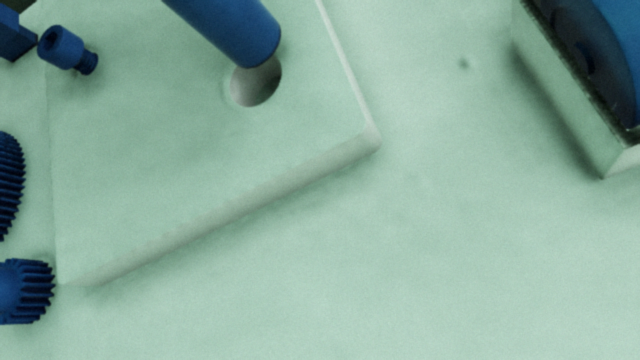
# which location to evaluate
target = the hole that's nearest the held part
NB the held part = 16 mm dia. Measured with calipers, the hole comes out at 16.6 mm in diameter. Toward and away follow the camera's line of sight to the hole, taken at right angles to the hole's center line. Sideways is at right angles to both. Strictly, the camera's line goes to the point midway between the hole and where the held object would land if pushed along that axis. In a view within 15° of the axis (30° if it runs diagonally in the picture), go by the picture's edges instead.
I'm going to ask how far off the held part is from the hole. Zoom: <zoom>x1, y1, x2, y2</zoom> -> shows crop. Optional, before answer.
<zoom>180, 0, 380, 200</zoom>
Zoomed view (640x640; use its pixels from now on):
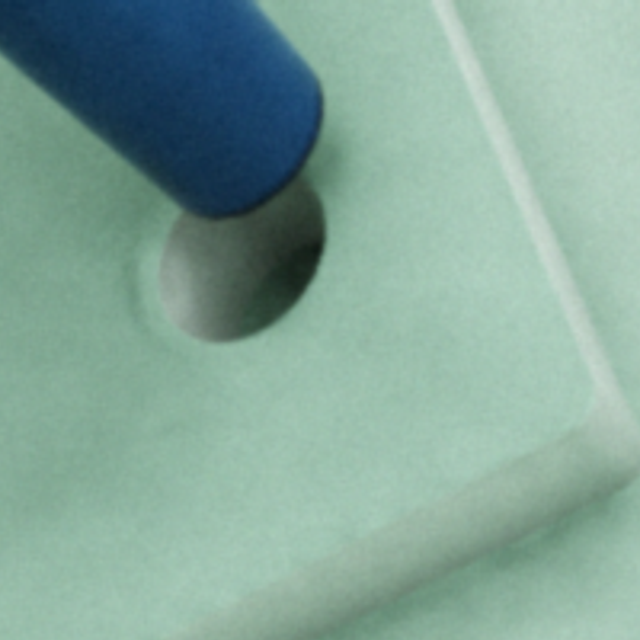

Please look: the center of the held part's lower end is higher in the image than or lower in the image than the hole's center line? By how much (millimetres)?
7.4 mm higher

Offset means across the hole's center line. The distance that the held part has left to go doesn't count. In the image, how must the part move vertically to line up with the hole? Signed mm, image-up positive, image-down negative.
-7.4 mm

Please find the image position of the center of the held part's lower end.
(243, 136)

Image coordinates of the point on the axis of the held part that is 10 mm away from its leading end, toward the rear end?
(172, 65)

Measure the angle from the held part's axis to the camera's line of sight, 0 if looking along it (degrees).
47

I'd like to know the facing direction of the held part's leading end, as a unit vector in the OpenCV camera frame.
[0.41, 0.26, 0.87]

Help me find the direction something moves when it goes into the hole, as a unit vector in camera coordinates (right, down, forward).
[0.40, 0.26, 0.88]

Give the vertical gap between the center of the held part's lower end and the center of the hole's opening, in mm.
5.7

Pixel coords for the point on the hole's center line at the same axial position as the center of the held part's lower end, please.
(202, 219)

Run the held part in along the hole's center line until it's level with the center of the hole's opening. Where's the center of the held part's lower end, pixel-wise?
(278, 172)
